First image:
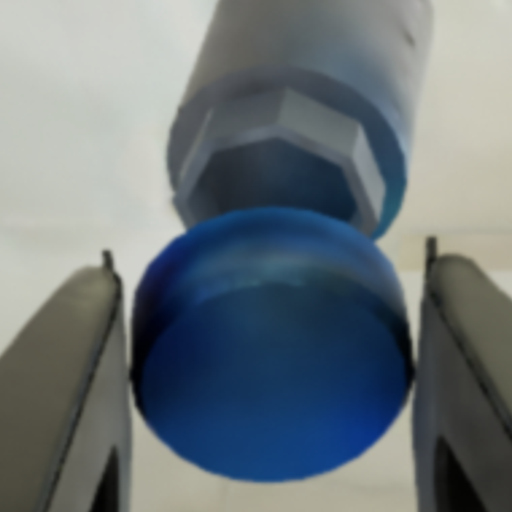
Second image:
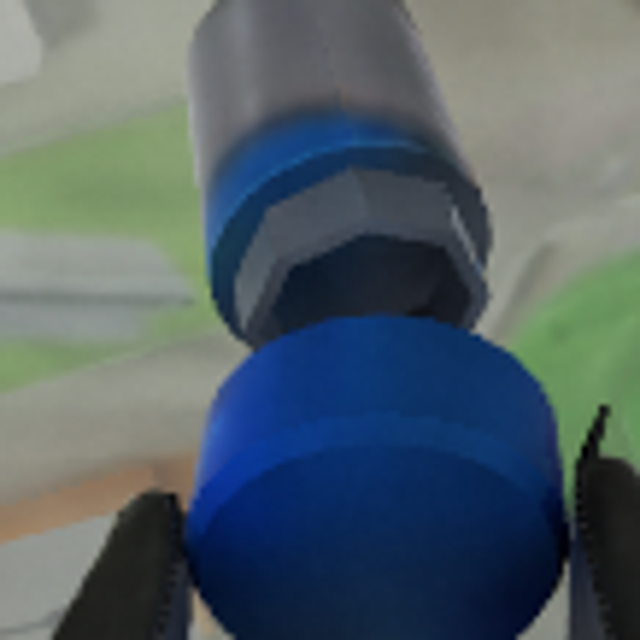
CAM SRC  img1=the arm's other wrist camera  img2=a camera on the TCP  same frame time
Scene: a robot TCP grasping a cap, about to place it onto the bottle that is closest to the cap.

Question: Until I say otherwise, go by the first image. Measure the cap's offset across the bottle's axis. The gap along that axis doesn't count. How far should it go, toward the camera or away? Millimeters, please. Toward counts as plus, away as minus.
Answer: +1.4 mm

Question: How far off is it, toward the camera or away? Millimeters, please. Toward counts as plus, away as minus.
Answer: -1.4 mm

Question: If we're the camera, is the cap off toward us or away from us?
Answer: away from us

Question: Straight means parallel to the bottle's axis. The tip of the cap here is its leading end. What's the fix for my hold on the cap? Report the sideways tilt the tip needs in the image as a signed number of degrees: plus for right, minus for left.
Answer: 12°

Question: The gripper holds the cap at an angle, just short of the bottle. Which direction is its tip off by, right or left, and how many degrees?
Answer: Left, 12 degrees

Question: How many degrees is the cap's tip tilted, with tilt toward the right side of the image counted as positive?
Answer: -12°

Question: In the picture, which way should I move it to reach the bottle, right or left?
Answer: left
